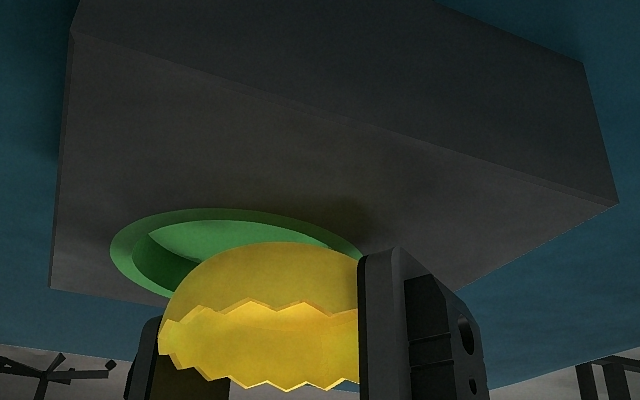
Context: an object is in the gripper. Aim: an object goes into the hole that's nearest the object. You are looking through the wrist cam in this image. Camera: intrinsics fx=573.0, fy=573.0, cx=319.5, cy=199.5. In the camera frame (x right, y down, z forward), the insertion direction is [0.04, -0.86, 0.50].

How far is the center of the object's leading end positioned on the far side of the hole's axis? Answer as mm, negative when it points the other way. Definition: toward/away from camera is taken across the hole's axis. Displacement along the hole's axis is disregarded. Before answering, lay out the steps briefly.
Leading end at (286,276), hole at (241,270)
Gap along the axis ≈ 7.4 mm
Pushed straight in, it lands at (289,244)
Its miss has a component of 30.1 px to the near side
Scale that way ≈ 1.79 px/mm
Offset = 30.1 / 1.79 = 16.8 mm
Final answer: -16.8
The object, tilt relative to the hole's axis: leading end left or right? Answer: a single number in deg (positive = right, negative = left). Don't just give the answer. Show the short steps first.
Leading end at (286,276)
10 mm back along its center line: (284,320)
If it were straight, that would be at (283,322)
The difference has a component of 0.5 px right
At about 4.95 px/mm, that's 0.5 / 4.95 = 0.1 mm
Its tail end leans asin(0.1 / 10) = 1° that way, so its leading end points left
Final answer: -1
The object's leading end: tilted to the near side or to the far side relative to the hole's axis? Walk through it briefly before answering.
Leading end at (286,276)
10 mm back along its center line: (284,320)
If it were straight, that would be at (283,322)
The difference has a component of 1.0 px to the near side
At about 1.59 px/mm, that's 1.0 / 1.59 = 0.6 mm
Its tail end leans asin(0.6 / 10) = 3° that way, so its leading end points to the far side
Final answer: far side
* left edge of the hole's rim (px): (132,261)
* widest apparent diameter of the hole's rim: 217 px
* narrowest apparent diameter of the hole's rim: 85 px
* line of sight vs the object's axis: 64°
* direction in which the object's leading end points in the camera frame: [0.02, -0.83, 0.56]
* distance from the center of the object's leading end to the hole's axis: 19.7 mm
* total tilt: 4°
